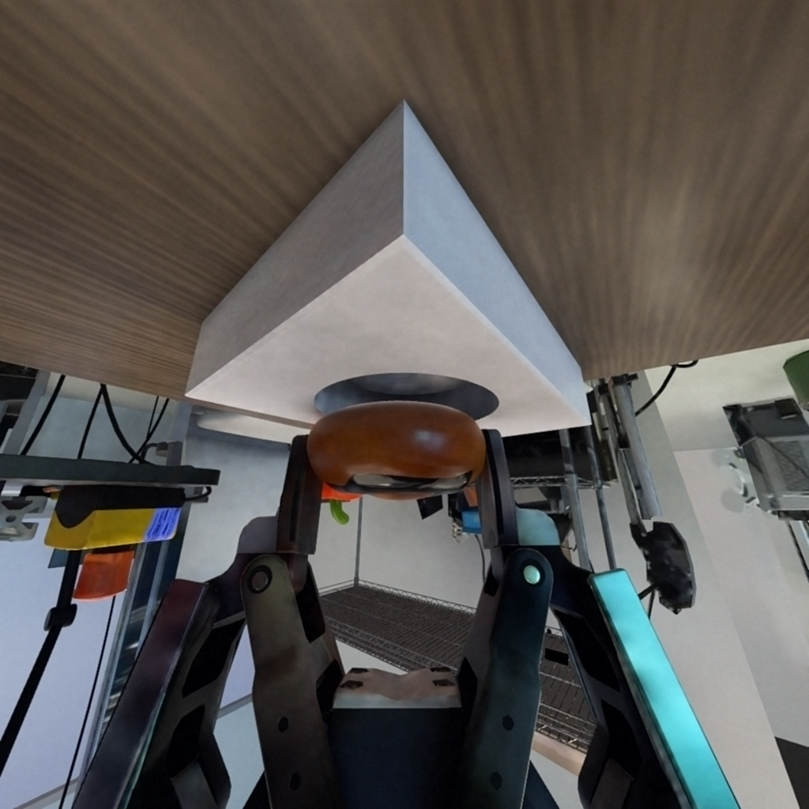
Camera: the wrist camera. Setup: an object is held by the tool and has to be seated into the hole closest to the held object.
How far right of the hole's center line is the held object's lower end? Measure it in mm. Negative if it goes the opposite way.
-4

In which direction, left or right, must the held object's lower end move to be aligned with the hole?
right

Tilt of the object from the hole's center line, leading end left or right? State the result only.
left

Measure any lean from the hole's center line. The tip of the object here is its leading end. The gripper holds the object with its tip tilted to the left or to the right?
The tip is tilted to the left.

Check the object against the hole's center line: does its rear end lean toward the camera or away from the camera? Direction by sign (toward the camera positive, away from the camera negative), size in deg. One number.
-1

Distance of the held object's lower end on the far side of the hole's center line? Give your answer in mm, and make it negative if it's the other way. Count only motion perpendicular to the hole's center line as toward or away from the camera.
6

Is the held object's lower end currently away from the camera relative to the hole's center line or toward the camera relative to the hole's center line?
away

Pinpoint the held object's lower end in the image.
[396, 419]

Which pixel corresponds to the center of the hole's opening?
[406, 409]

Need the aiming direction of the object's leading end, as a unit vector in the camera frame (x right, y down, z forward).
[-0.03, -0.96, 0.29]

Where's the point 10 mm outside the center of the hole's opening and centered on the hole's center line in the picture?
[406, 436]

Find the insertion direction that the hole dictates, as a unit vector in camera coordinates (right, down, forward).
[0.00, -0.95, 0.31]

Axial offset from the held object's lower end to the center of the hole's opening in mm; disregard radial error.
2 mm

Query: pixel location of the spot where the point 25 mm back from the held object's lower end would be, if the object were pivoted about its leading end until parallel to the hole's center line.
[395, 487]

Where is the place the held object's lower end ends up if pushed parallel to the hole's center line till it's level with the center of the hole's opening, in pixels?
[396, 413]

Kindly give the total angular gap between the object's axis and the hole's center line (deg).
2°
